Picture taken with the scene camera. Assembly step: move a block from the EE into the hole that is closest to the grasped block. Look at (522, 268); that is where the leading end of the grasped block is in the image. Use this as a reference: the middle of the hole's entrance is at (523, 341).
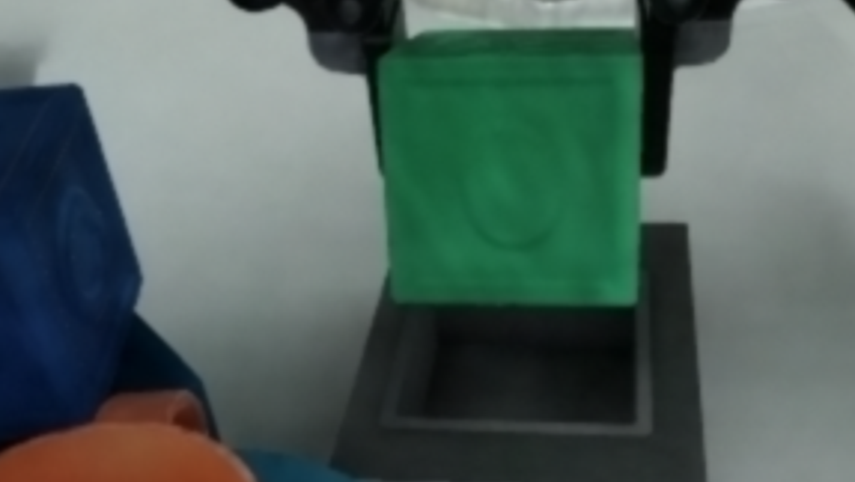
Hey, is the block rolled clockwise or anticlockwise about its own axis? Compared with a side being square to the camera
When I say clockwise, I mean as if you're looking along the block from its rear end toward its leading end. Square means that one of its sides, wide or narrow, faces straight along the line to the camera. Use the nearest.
Clockwise

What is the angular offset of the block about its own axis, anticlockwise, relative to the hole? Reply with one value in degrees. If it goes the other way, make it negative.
0

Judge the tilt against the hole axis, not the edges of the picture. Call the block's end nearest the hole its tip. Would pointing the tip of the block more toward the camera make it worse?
Yes

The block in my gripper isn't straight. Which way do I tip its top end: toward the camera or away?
Toward the camera.

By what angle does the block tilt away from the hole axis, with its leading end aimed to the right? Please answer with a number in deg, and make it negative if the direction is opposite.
-2
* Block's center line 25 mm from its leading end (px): (520, 166)
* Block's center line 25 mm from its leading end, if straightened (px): (518, 179)
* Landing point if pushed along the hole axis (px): (525, 339)
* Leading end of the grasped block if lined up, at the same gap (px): (519, 270)
